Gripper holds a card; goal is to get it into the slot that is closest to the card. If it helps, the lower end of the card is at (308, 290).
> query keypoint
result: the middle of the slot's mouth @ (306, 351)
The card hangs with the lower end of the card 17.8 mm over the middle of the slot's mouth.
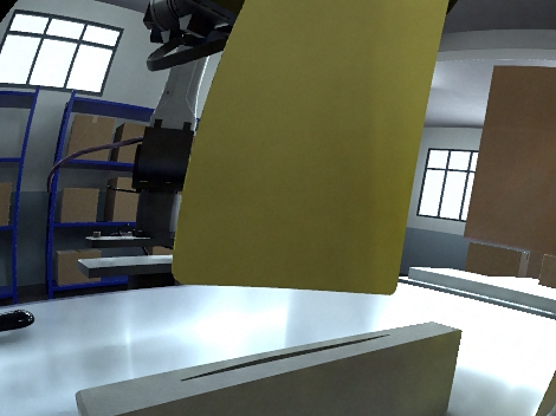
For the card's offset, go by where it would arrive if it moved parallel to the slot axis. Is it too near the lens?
Yes
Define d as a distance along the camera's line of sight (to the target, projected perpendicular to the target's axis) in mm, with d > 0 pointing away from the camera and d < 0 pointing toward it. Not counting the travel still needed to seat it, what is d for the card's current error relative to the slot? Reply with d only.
-4.1
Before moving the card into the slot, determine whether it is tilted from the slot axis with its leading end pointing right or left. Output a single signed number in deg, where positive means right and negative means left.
-1
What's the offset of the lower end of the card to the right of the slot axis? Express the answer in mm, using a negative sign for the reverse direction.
-0.7
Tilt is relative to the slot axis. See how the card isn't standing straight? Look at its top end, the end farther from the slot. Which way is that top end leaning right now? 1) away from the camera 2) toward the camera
1
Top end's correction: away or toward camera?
toward
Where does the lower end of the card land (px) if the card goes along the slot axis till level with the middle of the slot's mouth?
(303, 356)
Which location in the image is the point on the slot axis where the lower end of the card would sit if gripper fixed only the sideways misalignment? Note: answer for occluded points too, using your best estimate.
(311, 287)
